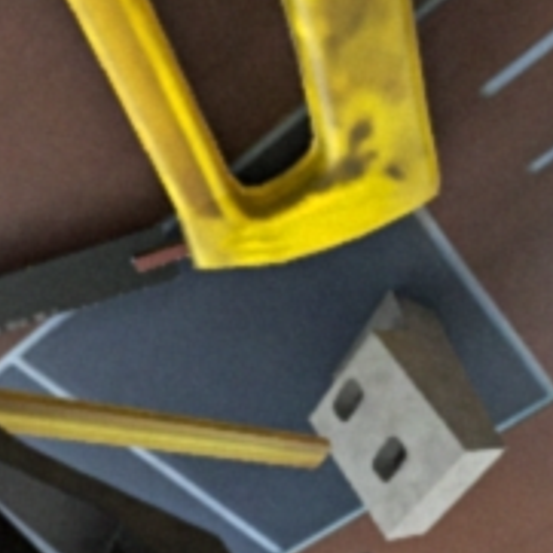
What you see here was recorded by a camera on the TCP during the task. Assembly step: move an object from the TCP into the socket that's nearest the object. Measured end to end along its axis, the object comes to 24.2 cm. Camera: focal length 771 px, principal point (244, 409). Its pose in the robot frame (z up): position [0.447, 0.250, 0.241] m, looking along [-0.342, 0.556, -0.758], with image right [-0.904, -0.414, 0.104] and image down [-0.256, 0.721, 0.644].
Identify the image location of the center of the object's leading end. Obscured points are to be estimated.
(320, 453)
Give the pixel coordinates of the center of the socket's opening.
(389, 459)
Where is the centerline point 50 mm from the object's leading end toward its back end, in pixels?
(178, 434)
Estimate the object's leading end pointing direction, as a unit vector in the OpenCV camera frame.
[0.79, 0.13, 0.61]
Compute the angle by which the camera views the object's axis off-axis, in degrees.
47°
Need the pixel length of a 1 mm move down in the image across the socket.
3.1
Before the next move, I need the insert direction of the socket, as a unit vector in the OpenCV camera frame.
[0.79, -0.02, 0.61]
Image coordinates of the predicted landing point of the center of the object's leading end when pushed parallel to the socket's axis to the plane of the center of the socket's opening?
(396, 447)
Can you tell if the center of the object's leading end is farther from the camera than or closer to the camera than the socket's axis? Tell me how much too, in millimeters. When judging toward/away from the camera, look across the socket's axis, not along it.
closer, 3.4 mm
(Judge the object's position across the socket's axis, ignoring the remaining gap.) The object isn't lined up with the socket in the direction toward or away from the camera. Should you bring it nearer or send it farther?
Farther
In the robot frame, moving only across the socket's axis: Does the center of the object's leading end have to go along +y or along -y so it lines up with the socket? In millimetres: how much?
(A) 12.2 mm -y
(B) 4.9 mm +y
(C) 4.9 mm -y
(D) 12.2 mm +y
B
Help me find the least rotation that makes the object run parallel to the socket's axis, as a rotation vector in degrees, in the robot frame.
[-2, -6, 6]
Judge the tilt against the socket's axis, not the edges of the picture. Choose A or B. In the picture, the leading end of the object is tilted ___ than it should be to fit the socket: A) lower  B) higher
A
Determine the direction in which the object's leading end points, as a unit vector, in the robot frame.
[-0.95, 0.11, -0.29]
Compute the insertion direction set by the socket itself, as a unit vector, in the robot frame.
[-0.92, 0.00, -0.40]
